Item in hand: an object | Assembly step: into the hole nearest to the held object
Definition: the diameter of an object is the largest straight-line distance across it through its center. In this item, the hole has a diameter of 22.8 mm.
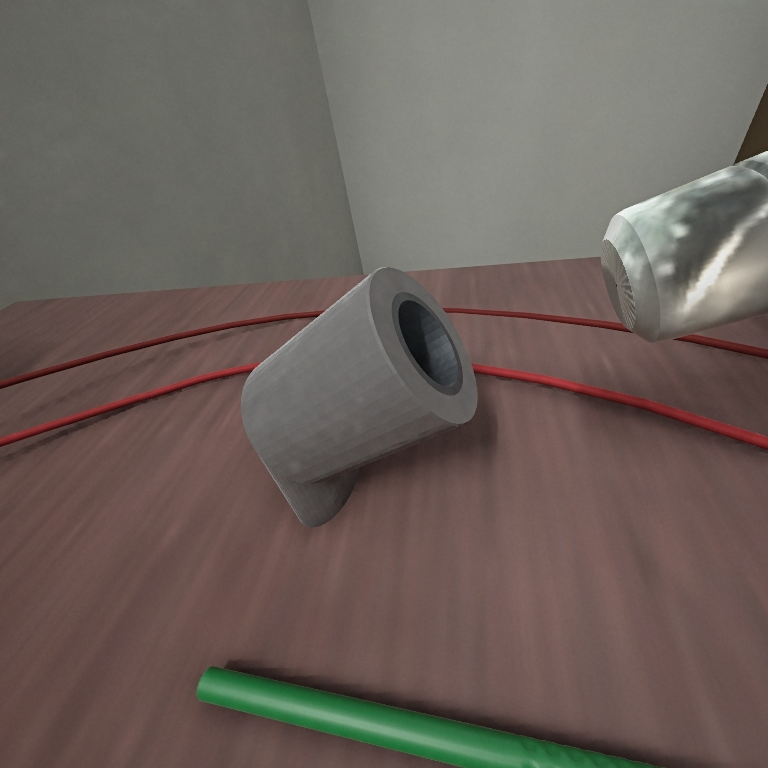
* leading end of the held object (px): (616, 285)
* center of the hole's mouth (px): (430, 342)
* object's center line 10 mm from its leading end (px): (691, 260)
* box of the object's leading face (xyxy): [596, 226, 640, 341]
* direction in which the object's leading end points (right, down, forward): [-0.88, 0.27, 0.40]
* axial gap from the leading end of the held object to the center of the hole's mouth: 36.3 mm
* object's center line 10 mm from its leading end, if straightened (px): (690, 247)
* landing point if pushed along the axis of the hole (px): (435, 378)
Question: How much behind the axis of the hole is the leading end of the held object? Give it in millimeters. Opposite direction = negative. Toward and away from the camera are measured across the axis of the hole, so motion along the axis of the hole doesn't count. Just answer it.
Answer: -6.7
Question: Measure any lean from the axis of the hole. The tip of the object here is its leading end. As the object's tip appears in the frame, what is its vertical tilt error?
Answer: Tip tilted up
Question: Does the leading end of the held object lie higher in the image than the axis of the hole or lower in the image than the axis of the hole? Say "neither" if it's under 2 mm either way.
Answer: lower
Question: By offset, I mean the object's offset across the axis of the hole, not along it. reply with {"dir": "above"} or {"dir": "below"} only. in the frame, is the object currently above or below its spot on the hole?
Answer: {"dir": "below"}
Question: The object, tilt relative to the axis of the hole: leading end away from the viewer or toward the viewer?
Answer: toward
